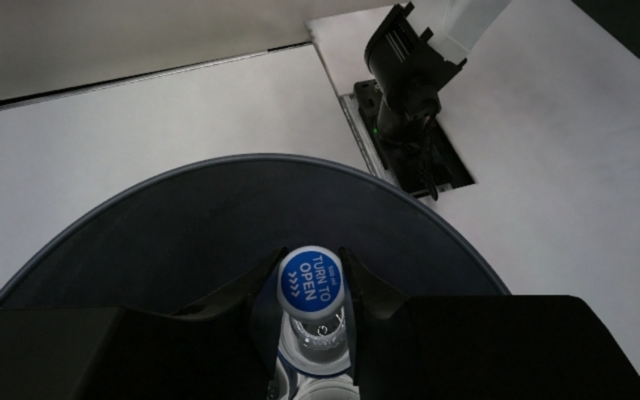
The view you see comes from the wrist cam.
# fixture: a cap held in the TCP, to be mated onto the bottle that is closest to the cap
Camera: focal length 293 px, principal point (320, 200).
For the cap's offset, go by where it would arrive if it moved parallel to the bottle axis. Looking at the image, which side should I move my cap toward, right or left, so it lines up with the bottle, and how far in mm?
Right, 3 mm
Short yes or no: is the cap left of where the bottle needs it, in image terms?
Yes
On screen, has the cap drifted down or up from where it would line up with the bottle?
Up
